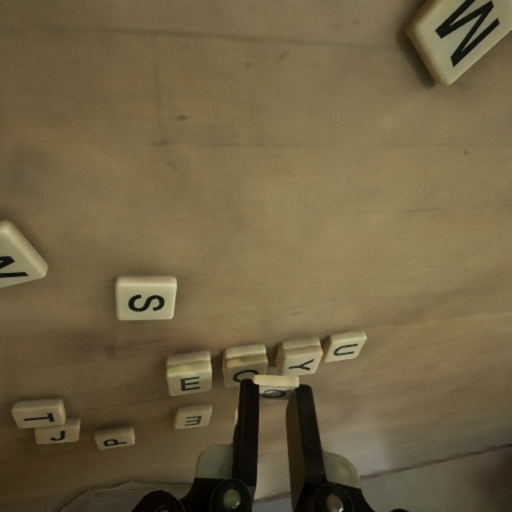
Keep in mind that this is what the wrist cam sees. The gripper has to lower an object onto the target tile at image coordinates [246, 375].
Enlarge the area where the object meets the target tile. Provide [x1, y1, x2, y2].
[180, 290, 350, 460]
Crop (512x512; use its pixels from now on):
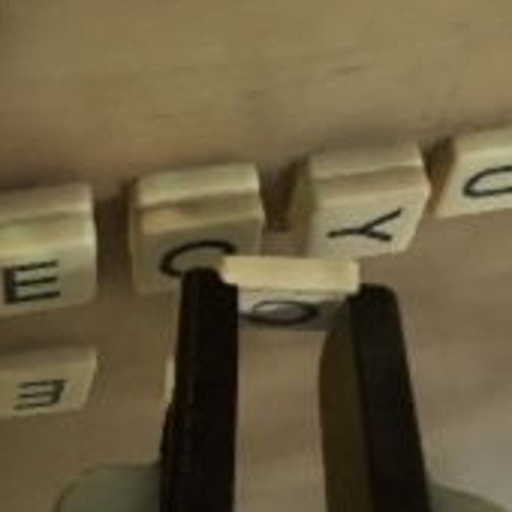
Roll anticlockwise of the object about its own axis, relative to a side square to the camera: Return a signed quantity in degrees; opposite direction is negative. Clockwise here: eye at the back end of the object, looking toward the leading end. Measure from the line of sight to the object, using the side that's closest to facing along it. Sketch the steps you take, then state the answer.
Across its leading end, its midline runs from (212,276) to (348,282)
Square to the camera, that would run from (212,279) to (349,279)
So it's rolled about 6° clockwise
Answer: -6
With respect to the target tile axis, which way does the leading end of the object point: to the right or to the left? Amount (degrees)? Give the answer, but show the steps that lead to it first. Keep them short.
Leading end at (280,279)
10 mm back along its center line: (281,355)
If it were straight, that would be at (298,350)
The difference has a component of 17.1 px to the left
At about 7.55 px/mm, that's 17.1 / 7.55 = 2.3 mm
Its back end leans asin(2.3 / 10) = 13° that way, so its leading end points to the right
Answer: Right, 13°
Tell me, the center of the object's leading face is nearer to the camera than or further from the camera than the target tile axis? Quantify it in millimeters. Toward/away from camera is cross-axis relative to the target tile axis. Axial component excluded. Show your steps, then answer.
Leading end at (280,279), target tile at (199,257)
Gap along the axis ≈ 9.3 mm
Pushed straight on, it lands at (265,219)
Its miss has a component of 21.9 px nearer to the camera
Scale that way ≈ 3.21 px/mm
Offset = 21.9 / 3.21 = 6.8 mm
Answer: Nearer, 6.8 mm
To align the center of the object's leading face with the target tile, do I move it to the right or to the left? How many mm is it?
Left, 10.7 mm
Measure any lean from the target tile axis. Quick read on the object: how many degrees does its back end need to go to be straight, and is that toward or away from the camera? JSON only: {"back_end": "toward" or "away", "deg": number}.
{"back_end": "toward", "deg": 7}
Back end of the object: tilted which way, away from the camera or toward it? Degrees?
Away from the camera, 7°
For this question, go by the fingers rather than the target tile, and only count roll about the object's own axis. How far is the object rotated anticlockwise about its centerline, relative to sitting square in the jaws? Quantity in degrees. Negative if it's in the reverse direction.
+3
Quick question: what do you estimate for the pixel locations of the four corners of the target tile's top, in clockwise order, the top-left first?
(137,235), (268,215), (255,278), (134,297)
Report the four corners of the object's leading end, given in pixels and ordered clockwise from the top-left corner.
(216,253), (359,259), (338,302), (208,298)
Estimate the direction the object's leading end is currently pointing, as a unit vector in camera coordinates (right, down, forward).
[0.02, -0.79, 0.61]
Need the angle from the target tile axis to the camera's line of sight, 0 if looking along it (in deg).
64°
